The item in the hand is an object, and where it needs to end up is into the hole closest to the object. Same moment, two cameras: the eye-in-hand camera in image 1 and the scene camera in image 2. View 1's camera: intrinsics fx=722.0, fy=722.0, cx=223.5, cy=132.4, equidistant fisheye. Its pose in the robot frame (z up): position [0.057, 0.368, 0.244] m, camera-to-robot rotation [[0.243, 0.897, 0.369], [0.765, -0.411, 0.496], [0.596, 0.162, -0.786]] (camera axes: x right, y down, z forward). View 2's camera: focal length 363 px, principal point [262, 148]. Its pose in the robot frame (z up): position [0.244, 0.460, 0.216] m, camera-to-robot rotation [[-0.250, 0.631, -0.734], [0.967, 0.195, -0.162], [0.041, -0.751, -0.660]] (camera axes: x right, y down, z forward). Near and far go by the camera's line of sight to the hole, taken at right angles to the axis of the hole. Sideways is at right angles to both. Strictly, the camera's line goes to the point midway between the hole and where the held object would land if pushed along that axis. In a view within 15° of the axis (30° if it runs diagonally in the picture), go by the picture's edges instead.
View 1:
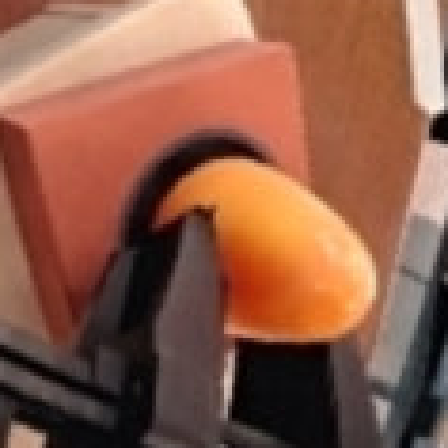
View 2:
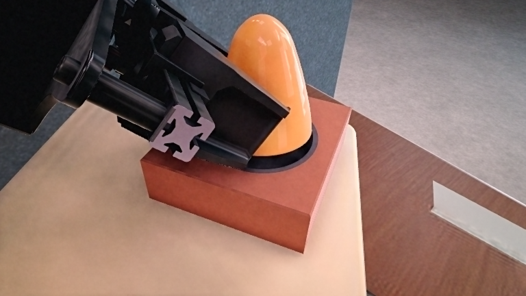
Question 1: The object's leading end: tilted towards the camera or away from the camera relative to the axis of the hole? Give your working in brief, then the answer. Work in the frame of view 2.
If it were straight, the object would be seen about 51° from end-on
It's seen about 59° from end-on
Its back end leans 59 - 51 = 8° away from the camera, so its leading end points towards the camera
=> towards
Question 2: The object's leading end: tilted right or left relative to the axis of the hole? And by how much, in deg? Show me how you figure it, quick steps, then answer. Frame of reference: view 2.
Leading end at [264, 133]
30 mm back along its center line: [262, 59]
If it were straight, that would be at [268, 64]
The difference has a component of 6.0 px left
At about 2.9 px/mm, that's 6.0 / 2.9 = 2.1 mm
Its back end leans asin(2.1 / 30) = 4° that way, so its leading end points right
=> 4 degrees right
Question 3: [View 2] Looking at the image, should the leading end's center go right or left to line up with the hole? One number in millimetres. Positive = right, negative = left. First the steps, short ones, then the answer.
Leading end at [264, 133], hole at [261, 132]
Gap along the axis ≈ 2.2 mm
Pushed straight in, it lands at [264, 137]
Its miss has a component of 2.9 px right
Scale that way ≈ 2.49 px/mm
Offset = 2.9 / 2.49 = 1.2 mm
=> -1.2
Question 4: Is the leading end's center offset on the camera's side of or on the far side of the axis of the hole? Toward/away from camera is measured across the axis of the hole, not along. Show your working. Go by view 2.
View 2: leading end at [264, 133], hole at [261, 132]
View 1: leading end at [224, 241], hole at [209, 232]
Let g be the gap along the axis, d the offset away from view 2's camera, and s the offset to the right in view 2
s ≈ 1.2 mm
In view 2 it looks -0.1 mm out along the axis: 0.78 g + 0.63 d = -0.1
In view 1 it looks 3.8 mm out along the axis: 0.64 g - 0.68 d + 0.36 s = 3.8
Solving: g = 2.2 mm, d = -2.9 mm
=> camera's side
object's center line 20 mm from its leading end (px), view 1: [274, 263]
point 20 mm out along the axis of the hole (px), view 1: [268, 259]
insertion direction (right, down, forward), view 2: [-0.04, 0.75, 0.66]
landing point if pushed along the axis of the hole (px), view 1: [218, 238]
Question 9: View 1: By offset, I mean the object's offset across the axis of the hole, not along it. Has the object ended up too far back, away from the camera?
Yes
